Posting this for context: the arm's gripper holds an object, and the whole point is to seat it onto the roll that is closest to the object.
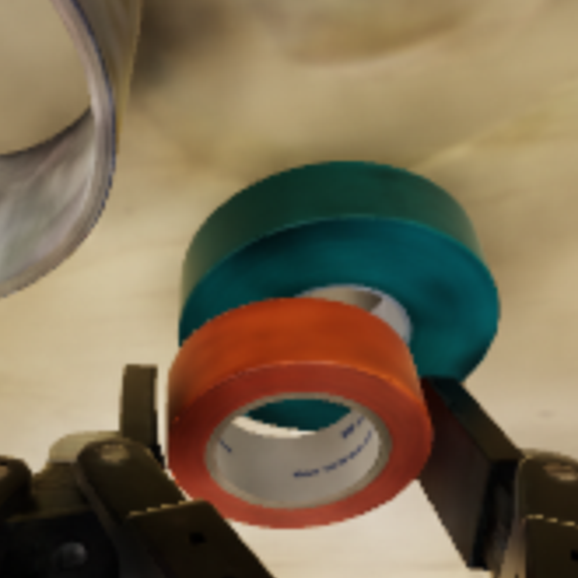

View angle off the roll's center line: 48°
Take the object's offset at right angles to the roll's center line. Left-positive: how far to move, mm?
-11.3 mm
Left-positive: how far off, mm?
11.3 mm
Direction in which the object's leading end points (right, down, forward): [0.05, -0.67, 0.74]
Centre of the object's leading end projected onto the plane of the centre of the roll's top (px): (283, 331)
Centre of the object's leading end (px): (287, 387)
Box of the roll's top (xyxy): [178, 217, 499, 432]
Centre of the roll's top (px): (334, 340)
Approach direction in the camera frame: [0.08, -0.73, 0.68]
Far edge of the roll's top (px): (340, 432)
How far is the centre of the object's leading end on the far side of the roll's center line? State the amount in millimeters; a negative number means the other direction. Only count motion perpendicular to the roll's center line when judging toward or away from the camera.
-4.8
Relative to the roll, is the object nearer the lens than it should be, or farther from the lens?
Nearer
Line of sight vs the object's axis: 47°
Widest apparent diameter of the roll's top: 323 px
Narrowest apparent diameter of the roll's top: 214 px
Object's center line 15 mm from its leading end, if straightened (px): (291, 443)
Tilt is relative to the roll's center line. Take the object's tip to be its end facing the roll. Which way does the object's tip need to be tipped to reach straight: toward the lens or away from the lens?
Toward the lens, by 4°.
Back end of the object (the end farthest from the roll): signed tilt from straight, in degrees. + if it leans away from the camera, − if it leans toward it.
-4°
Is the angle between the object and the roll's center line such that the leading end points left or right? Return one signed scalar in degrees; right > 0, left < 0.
-3
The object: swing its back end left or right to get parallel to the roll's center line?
Left
